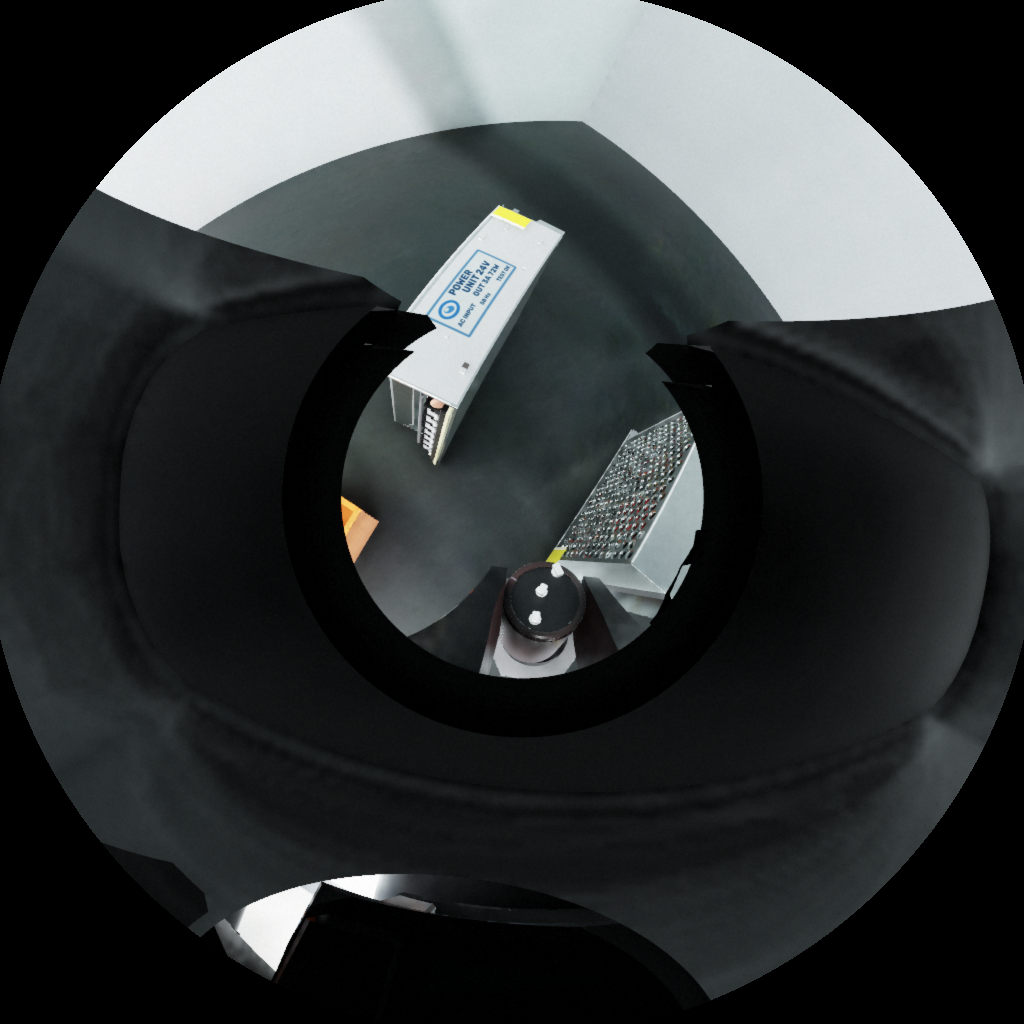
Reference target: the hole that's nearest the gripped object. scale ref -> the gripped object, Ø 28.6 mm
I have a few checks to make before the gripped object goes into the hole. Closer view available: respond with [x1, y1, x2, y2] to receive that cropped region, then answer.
[410, 560, 590, 740]
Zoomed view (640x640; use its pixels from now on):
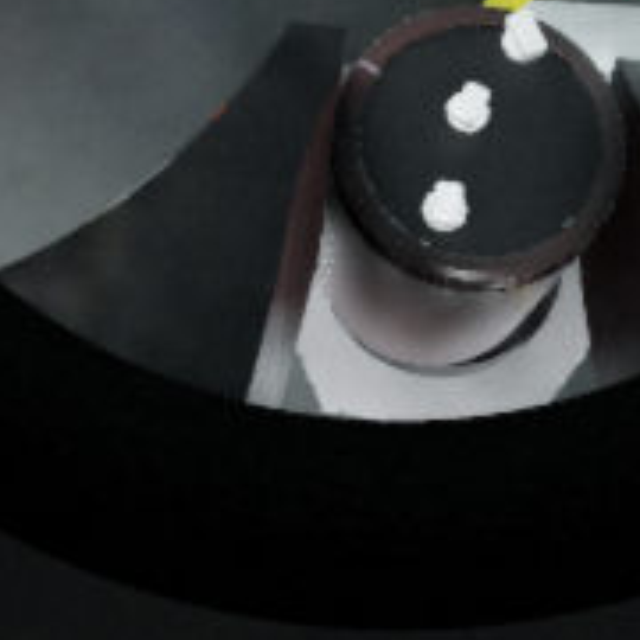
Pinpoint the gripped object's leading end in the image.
(429, 261)
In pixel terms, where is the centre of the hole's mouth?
(439, 256)
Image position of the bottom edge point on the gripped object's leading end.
(432, 367)
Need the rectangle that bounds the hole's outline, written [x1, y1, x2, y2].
[319, 134, 563, 377]
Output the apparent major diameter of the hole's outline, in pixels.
245 px
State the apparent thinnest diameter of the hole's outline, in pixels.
242 px
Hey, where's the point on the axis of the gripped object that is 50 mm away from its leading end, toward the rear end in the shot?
(482, 136)
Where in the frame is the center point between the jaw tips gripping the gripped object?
(469, 120)
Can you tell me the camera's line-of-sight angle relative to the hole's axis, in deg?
10 degrees
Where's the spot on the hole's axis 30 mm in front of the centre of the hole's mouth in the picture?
(397, 273)
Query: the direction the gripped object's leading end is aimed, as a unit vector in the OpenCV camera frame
[-0.05, 0.54, 0.84]
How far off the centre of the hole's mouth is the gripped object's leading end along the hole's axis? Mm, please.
Unclear from nearly end-on: probably 0 to 12 mm. A side view would settle it.
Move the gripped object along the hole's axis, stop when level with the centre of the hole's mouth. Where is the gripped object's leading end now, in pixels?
(437, 257)
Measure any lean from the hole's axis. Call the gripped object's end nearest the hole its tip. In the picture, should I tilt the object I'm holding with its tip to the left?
No
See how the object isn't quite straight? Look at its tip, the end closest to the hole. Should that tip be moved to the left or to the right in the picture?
Right
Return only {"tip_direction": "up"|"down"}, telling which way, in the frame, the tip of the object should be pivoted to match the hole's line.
{"tip_direction": "up"}
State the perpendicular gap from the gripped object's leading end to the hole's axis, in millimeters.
0.4 mm
